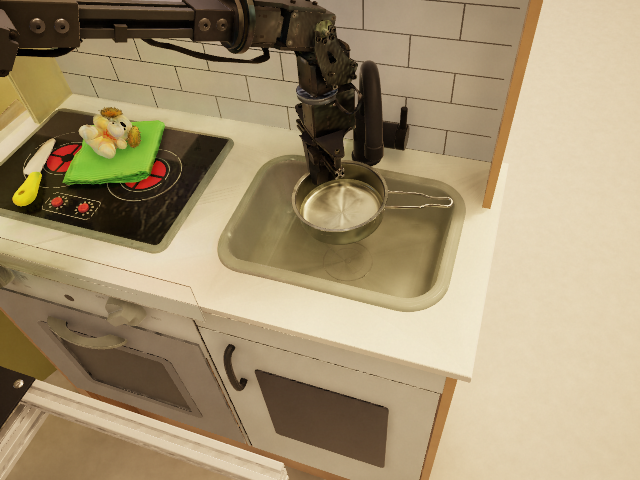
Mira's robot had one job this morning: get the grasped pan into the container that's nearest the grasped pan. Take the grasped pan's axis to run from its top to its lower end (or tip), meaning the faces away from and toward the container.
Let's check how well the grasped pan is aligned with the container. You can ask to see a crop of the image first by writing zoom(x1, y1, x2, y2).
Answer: zoom(100, 80, 490, 470)
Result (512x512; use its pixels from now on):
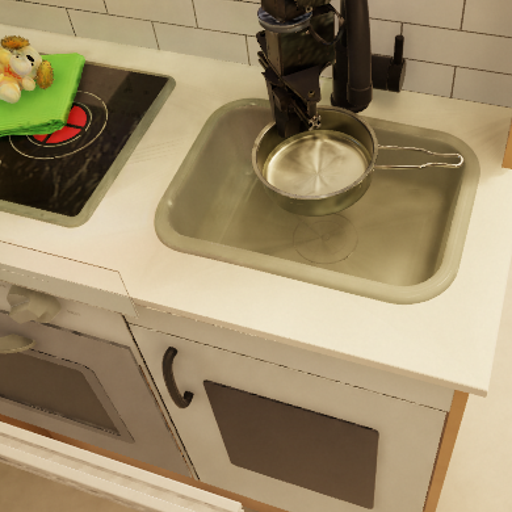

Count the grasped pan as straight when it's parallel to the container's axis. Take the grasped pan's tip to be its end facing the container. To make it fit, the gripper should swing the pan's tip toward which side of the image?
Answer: Left

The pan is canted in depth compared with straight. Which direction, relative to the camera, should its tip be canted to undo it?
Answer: Toward the camera

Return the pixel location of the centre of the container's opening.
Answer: x=318, y=183

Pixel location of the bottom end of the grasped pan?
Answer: x=317, y=174

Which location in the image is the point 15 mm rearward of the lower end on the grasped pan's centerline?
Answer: x=316, y=162

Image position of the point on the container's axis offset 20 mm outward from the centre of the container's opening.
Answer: x=318, y=166

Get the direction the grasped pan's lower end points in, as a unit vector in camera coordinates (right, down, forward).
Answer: [0.13, 0.62, 0.78]

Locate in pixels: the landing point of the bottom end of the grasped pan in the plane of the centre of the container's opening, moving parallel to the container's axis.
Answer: x=318, y=182
